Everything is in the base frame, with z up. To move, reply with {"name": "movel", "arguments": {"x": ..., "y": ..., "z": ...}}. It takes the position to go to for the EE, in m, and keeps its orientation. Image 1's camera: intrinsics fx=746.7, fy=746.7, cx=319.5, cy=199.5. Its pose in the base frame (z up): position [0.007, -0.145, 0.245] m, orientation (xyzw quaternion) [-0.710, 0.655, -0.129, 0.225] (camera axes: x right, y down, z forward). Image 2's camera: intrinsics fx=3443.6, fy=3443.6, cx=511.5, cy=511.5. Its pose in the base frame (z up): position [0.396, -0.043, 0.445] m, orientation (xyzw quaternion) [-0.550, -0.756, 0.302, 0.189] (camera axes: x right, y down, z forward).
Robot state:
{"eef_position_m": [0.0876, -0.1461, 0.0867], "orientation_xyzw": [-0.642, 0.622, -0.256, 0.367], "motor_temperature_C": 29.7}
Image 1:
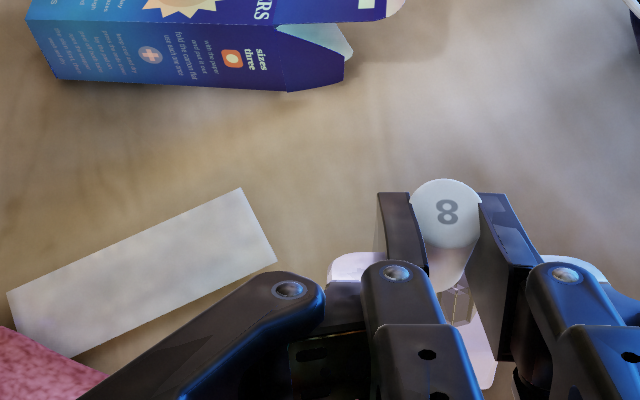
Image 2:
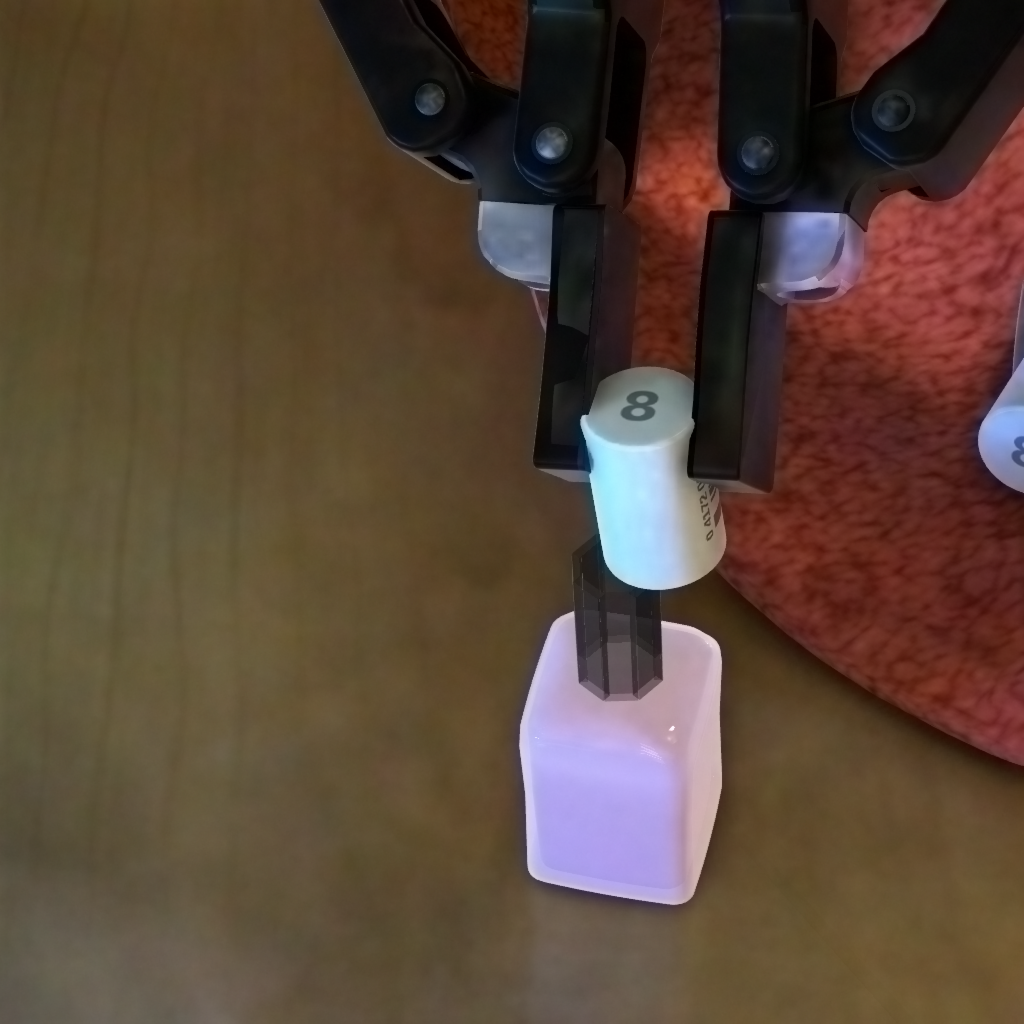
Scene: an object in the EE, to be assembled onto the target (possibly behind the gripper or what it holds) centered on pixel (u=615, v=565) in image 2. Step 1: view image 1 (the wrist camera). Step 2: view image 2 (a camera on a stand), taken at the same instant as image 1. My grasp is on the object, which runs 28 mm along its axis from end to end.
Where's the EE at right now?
[0.0876, -0.1461, 0.0867]

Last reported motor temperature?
29.7 C
